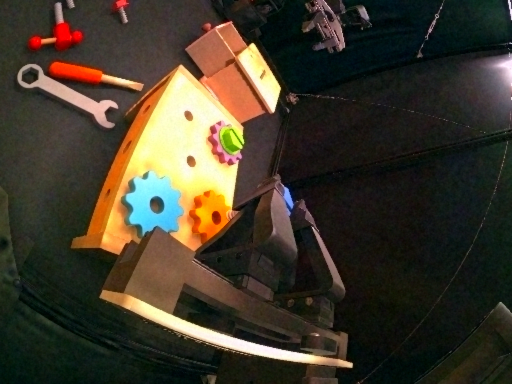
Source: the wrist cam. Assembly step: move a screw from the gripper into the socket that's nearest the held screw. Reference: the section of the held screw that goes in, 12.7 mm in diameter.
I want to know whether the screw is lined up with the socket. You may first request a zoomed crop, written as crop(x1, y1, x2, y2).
crop(180, 170, 280, 270)
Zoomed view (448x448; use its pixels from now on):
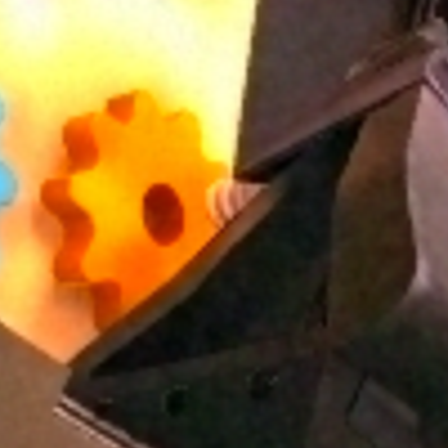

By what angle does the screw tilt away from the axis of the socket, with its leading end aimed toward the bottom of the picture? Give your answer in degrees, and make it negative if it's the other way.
+4

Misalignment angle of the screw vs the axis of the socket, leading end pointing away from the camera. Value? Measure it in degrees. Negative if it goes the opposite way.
+8

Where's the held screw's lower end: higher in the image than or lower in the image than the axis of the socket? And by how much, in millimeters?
0 mm

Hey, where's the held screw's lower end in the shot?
(222, 204)

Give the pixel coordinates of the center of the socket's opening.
(163, 214)

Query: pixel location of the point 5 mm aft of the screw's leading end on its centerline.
(239, 199)

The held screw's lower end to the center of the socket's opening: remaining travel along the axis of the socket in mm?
16 mm

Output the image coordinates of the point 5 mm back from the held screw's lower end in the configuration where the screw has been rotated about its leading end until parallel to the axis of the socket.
(241, 201)

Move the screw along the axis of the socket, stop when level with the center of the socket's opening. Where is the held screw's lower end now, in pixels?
(163, 215)
